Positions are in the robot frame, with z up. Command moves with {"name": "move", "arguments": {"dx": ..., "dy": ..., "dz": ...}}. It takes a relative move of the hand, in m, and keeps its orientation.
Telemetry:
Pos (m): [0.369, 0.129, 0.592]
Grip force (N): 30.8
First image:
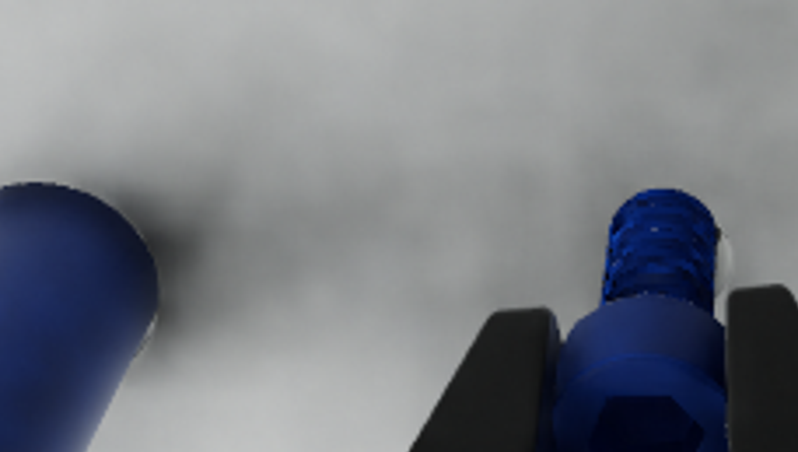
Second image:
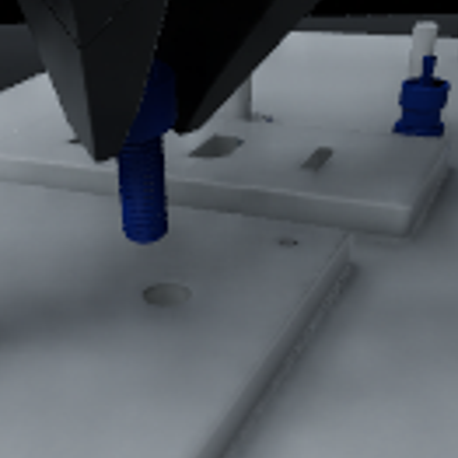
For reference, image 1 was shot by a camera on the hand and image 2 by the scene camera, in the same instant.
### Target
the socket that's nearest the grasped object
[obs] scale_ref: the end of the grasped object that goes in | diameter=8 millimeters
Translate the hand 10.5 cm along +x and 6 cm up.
{"name": "move", "arguments": {"dx": 0.105, "dy": 0.000, "dz": 0.060}}

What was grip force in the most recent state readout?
30.8 N
